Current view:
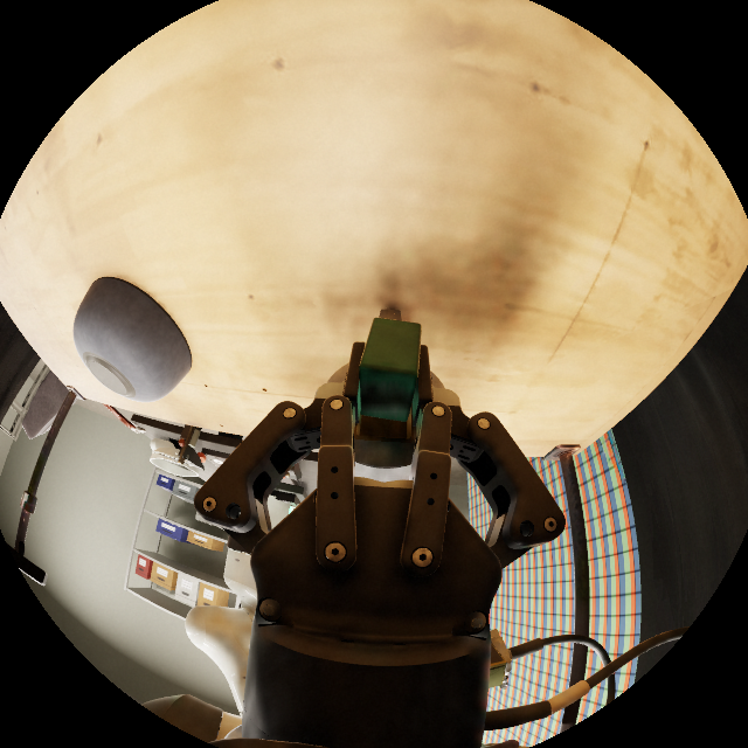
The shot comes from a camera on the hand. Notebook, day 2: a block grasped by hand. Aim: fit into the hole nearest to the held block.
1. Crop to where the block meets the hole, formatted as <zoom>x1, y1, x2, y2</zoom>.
<zoom>300, 310, 470, 480</zoom>
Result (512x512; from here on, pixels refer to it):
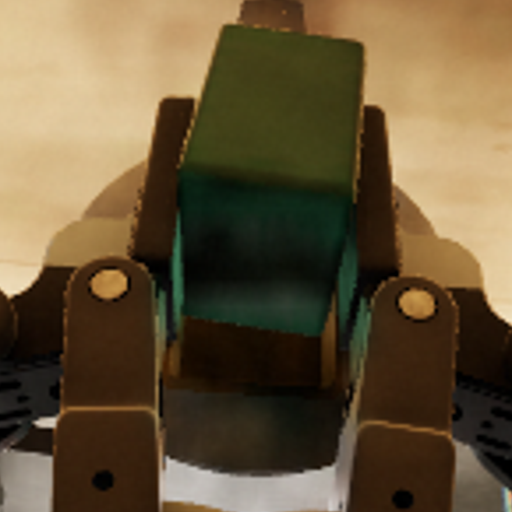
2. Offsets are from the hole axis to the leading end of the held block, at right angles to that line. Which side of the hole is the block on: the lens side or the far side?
the far side
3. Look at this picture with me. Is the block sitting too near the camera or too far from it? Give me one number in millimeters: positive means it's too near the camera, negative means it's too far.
-6.1 mm
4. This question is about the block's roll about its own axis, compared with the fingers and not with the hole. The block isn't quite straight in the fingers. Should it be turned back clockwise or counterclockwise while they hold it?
It should be turned back counterclockwise, 6 degrees.
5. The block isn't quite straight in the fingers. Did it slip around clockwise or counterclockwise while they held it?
It slipped around clockwise, 6 degrees.
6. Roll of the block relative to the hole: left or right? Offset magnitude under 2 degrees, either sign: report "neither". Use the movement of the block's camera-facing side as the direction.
Left
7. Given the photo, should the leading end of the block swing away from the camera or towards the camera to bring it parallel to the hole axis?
Away
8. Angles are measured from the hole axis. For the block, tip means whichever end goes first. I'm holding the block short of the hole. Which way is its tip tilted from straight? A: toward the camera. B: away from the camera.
A
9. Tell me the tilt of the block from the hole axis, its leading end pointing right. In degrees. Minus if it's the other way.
-1
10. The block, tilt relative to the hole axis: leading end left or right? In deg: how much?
1 degree left
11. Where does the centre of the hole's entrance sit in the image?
(257, 282)
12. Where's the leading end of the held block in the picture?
(264, 245)
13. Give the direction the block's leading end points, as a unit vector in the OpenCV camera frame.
[-0.04, 0.69, 0.72]
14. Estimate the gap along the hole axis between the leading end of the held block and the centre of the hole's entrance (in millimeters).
3.2
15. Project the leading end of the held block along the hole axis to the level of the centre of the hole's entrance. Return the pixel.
(263, 255)
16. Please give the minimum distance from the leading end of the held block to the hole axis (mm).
6.1
